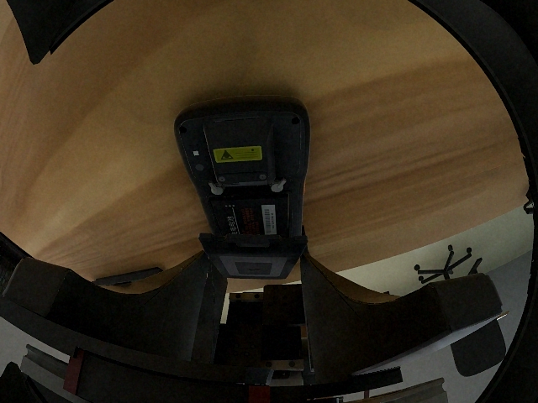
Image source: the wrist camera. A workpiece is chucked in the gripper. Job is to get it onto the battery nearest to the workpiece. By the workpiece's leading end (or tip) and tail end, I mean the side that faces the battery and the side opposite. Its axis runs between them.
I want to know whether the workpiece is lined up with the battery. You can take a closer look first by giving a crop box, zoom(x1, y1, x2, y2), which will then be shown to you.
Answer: zoom(180, 140, 360, 320)
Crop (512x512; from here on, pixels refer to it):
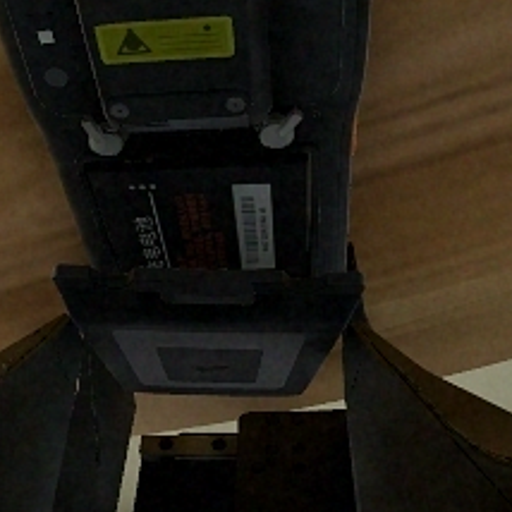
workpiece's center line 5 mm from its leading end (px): (211, 352)
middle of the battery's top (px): (211, 266)
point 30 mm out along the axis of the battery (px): (207, 371)
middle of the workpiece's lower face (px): (211, 332)
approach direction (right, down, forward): [0.00, -0.74, 0.68]
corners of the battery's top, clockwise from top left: (83, 173), (309, 164), (307, 333), (143, 336)
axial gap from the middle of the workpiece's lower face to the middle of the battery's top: 18.4 mm
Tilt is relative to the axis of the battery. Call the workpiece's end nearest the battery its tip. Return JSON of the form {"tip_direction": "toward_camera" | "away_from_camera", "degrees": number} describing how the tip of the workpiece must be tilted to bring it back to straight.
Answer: {"tip_direction": "away_from_camera", "degrees": 14}
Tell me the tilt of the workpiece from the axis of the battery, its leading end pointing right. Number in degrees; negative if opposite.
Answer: -1
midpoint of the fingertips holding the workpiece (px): (209, 314)
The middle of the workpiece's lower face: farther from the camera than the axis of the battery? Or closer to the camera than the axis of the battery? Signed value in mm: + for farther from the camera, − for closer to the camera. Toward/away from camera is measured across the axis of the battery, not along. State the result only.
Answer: 2.2
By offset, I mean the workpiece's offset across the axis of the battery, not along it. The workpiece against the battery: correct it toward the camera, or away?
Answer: toward the camera
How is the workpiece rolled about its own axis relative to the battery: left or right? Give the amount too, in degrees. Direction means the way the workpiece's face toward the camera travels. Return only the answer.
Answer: right, 6°
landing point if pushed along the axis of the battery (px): (214, 271)
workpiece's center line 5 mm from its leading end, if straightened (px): (210, 350)
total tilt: 14°
